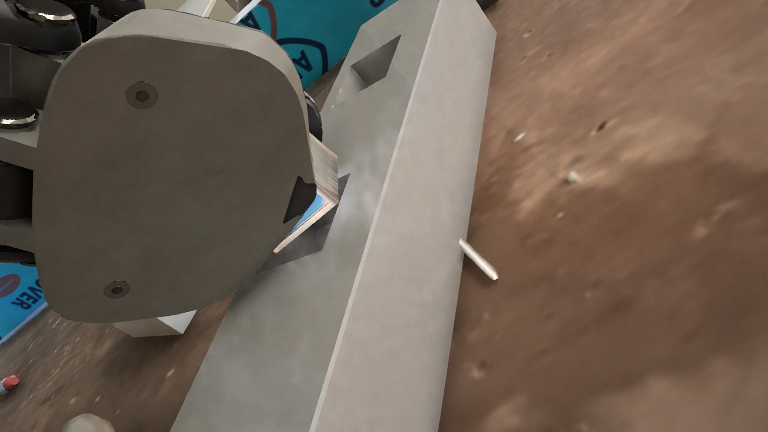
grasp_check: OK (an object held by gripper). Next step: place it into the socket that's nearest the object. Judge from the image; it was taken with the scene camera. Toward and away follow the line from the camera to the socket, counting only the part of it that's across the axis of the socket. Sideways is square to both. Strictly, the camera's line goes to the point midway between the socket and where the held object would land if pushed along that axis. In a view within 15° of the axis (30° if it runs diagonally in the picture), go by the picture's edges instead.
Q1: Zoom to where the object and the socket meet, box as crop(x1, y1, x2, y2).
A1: crop(180, 110, 410, 340)
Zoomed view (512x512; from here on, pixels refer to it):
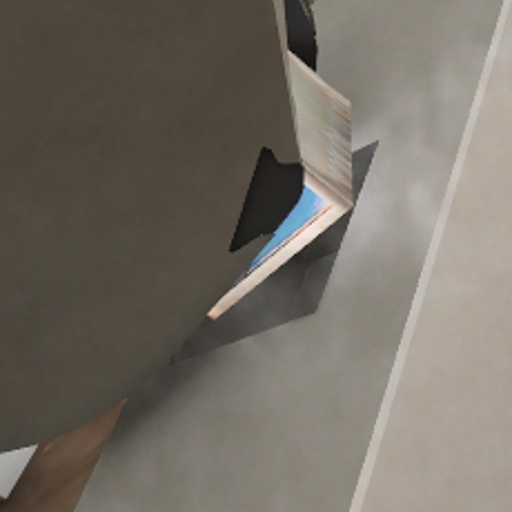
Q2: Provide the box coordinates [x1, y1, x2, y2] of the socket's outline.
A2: [168, 139, 379, 365]
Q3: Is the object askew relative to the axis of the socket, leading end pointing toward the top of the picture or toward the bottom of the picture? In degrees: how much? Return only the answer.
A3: up, 3°
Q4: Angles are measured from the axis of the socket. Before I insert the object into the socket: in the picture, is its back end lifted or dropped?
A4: Dropped
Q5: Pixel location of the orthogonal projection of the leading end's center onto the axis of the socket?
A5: [261, 239]
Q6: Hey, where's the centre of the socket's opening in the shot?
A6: [275, 251]
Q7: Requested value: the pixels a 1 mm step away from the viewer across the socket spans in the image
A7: 3.9
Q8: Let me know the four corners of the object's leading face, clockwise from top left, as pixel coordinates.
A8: [228, 206], [350, 102], [352, 206], [214, 320]
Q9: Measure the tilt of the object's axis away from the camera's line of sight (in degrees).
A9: 69°
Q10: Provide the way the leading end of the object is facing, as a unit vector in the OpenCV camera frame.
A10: [0.66, 0.59, 0.47]
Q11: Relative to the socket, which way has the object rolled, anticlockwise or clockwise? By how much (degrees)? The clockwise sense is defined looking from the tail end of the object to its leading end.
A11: anticlockwise, 22°
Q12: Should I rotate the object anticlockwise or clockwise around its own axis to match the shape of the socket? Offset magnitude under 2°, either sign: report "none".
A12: clockwise
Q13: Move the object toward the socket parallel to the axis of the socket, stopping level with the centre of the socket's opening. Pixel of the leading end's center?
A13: [298, 219]
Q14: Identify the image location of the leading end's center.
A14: [285, 206]
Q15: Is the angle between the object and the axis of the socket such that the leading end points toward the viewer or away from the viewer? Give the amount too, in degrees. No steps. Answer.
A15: toward, 2°
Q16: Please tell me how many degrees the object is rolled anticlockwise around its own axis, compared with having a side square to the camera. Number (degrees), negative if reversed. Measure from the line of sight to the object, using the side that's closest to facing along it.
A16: -26
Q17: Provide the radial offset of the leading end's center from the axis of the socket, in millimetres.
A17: 4.4 mm
